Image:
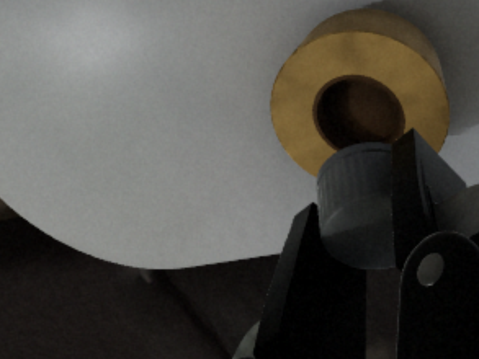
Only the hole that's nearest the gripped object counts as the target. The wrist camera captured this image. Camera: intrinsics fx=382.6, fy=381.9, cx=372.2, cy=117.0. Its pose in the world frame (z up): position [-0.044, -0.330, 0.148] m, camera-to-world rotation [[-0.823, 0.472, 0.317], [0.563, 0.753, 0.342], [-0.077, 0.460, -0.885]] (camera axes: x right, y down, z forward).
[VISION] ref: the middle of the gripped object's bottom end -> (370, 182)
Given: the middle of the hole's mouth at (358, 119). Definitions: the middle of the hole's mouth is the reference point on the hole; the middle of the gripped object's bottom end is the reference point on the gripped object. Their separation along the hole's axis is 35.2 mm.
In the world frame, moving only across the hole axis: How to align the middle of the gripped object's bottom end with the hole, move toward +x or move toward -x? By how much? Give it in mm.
6 mm +x
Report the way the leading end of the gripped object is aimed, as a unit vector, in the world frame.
[0.09, -0.28, -0.96]
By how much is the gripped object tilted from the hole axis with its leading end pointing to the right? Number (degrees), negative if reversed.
-15
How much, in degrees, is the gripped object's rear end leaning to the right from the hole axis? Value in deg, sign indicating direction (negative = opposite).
+15
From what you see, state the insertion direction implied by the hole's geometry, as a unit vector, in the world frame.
[0.00, 0.00, -1.00]
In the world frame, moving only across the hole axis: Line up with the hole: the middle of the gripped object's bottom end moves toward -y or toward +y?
-y
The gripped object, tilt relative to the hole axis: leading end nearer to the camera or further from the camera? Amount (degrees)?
9° nearer
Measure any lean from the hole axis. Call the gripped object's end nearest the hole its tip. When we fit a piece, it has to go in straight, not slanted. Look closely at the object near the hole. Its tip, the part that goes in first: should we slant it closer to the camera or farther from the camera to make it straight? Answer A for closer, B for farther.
B
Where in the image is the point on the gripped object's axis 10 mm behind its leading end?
(376, 213)
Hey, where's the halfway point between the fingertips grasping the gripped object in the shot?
(375, 196)
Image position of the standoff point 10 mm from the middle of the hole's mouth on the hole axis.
(355, 133)
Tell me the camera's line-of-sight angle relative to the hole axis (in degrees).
28
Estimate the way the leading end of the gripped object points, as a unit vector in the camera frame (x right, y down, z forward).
[-0.16, -0.61, 0.78]
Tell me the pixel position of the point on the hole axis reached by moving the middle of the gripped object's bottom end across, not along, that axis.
(344, 181)
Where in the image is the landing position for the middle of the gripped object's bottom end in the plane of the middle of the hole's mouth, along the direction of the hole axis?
(378, 120)
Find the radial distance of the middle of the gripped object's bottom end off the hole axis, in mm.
7
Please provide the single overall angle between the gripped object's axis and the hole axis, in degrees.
17
